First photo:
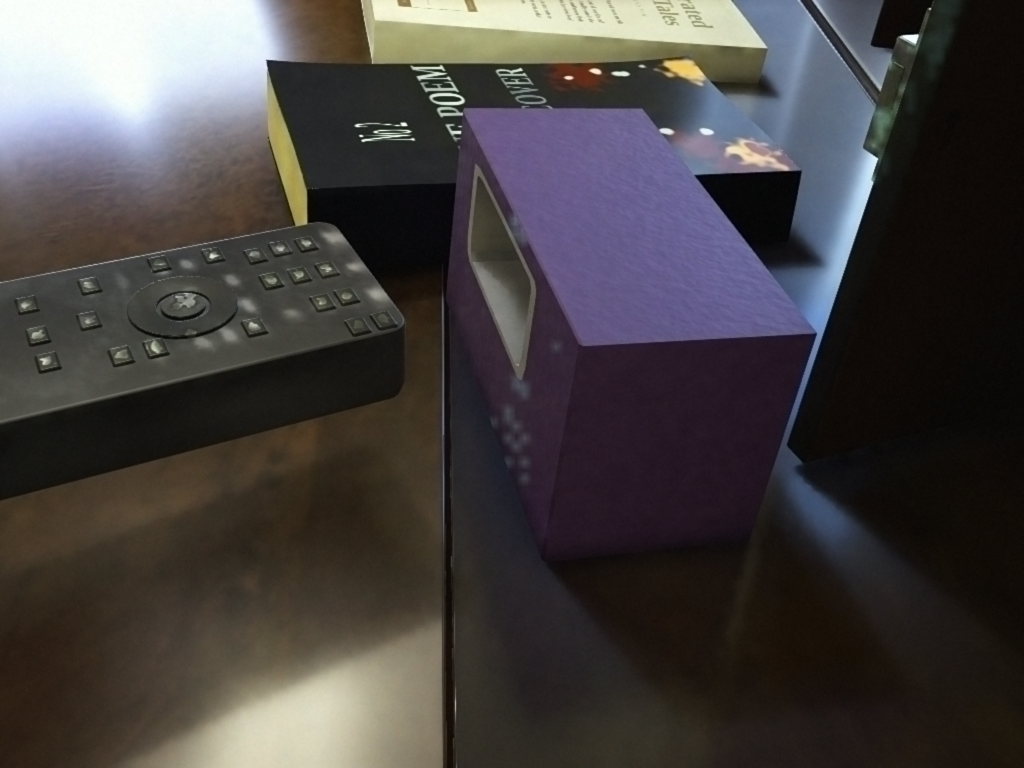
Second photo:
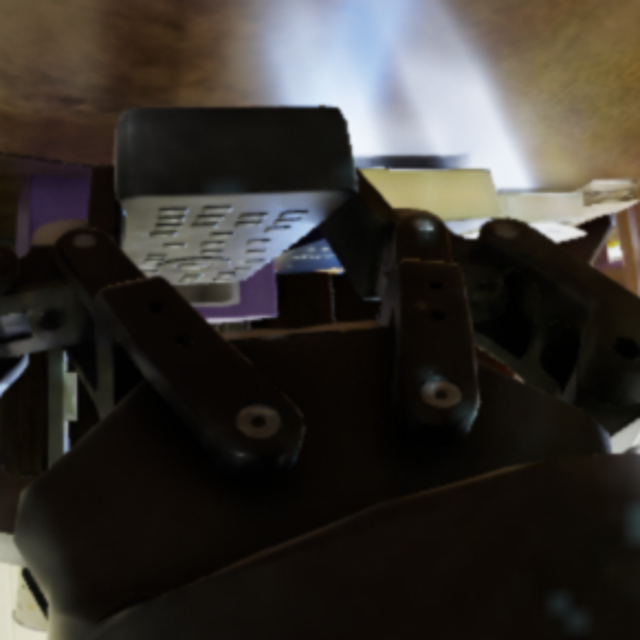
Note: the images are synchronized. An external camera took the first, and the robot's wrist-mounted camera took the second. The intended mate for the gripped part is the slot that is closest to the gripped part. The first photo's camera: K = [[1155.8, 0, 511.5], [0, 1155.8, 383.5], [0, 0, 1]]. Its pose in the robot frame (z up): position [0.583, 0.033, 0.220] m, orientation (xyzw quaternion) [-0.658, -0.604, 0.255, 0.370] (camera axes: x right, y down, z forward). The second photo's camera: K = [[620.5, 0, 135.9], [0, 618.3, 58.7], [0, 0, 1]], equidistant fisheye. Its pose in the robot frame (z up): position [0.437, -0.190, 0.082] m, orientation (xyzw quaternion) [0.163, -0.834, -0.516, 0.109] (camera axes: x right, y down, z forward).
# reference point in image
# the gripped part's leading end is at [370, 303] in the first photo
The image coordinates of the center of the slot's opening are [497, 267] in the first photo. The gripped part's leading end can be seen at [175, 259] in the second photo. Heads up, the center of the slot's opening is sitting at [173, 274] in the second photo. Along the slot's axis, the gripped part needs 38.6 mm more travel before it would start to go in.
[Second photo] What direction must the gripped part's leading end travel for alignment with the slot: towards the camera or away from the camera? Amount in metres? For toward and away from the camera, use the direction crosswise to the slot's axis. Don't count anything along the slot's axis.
away, 0.011 m

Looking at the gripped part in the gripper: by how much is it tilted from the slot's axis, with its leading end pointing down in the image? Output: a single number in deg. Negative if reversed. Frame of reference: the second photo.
7.2

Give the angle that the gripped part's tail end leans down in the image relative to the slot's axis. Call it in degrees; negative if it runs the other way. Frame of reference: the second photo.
-7.2

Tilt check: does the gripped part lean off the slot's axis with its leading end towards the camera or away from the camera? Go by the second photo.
away

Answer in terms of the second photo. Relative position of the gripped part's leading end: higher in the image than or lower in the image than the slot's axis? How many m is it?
higher, 0.006 m

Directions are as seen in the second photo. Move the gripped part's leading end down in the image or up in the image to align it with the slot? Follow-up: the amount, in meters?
down, 0.006 m
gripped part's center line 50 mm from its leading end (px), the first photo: [187, 344]
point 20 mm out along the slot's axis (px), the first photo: [429, 270]
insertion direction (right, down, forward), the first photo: [0.96, -0.06, 0.26]
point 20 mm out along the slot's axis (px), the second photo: [187, 269]
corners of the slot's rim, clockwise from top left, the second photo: [110, 243], [229, 246], [232, 302], [111, 303]
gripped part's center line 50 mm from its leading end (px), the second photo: [192, 233]
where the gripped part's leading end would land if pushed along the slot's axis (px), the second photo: [148, 270]
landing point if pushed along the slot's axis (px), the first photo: [507, 297]
